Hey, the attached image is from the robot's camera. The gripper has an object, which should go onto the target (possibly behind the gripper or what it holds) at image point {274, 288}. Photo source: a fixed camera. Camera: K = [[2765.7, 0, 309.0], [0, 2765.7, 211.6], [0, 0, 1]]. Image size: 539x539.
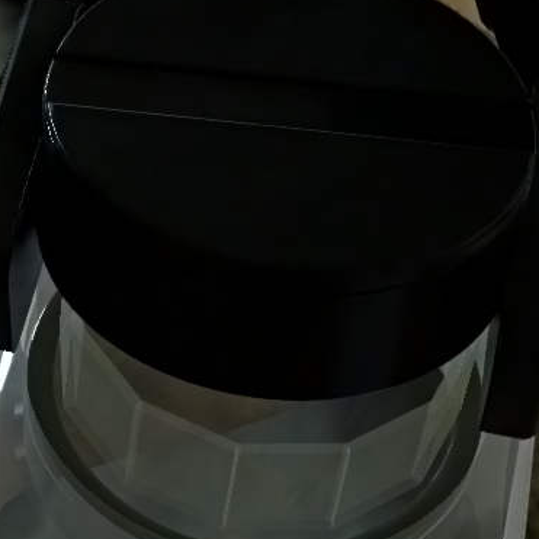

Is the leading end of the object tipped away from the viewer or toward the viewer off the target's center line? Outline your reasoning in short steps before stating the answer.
Leading end at [275, 231]
10 mm back along its center line: [284, 165]
If it were straight, that would be at [285, 173]
The difference has a component of 7.1 px away from the viewer
At about 6.47 px/mm, that's 7.1 / 6.47 = 1.1 mm
Its top leans asin(1.1 / 10) = 6° that way, so its leading end points toward the viewer
Final answer: toward
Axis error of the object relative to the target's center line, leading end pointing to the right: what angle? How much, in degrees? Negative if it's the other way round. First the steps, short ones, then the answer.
Leading end at [275, 231]
10 mm back along its center line: [284, 165]
If it were straight, that would be at [285, 173]
The difference has a component of 2.7 px to the left
At about 8.86 px/mm, that's 2.7 / 8.86 = 0.3 mm
Its top leans asin(0.3 / 10) = 2° that way, so its leading end points to the right
Final answer: 2
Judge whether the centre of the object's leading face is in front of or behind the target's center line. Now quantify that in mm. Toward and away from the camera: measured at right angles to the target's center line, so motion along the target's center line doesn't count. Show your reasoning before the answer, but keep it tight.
Leading end at [275, 231], target at [274, 288]
Gap along the axis ≈ 5.4 mm
Pushed straight on, it lands at [269, 261]
Its miss has a component of 25.6 px away from the viewer
Scale that way ≈ 6.5 px/mm
Offset = 25.6 / 6.5 = 3.9 mm
Final answer: 3.9 mm behind
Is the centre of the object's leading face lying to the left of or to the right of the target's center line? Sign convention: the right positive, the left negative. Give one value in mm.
-1.1
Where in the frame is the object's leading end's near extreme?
[243, 398]
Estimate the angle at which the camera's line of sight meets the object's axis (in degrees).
48
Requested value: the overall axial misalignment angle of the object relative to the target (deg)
7
